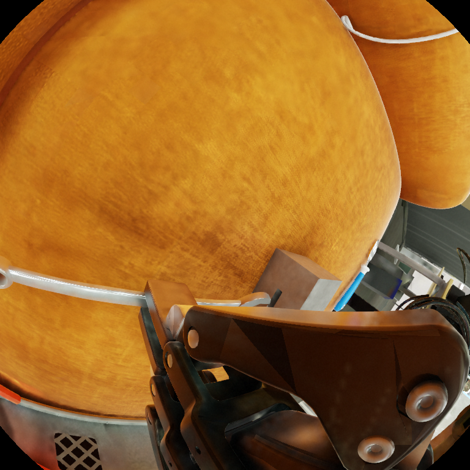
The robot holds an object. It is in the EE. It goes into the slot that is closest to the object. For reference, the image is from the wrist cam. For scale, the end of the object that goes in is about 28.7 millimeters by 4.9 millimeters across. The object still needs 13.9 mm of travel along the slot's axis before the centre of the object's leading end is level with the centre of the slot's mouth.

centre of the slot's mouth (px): (270, 305)
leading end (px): (263, 305)
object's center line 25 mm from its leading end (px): (237, 305)
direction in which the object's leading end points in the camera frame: [0.75, 0.23, 0.62]
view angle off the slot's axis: 39.1 degrees
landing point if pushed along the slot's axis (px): (274, 305)
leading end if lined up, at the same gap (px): (259, 305)
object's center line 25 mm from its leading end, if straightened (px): (237, 306)
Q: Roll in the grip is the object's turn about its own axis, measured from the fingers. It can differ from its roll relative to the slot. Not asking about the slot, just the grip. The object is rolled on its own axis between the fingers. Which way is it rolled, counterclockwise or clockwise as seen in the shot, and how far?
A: Clockwise, 21.1°
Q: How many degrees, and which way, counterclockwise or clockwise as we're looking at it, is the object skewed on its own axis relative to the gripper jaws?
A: 21.1 degrees clockwise
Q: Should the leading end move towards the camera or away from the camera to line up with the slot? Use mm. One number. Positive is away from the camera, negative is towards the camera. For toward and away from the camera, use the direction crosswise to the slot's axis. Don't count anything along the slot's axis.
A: 4.0
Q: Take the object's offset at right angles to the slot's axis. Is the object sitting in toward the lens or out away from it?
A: in
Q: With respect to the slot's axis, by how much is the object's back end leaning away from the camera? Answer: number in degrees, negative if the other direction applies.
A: -0.4
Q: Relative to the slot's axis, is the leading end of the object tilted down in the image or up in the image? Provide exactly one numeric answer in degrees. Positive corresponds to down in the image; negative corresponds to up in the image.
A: 0.7
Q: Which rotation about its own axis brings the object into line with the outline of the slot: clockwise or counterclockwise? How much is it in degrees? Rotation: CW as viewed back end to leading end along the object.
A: 21.8 degrees counterclockwise
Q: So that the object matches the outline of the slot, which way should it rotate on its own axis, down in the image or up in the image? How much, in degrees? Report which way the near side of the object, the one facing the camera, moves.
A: 21.8 degrees up
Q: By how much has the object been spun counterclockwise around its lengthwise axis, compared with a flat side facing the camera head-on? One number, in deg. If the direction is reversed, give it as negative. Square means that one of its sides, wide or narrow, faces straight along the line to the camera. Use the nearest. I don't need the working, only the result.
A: 29.2
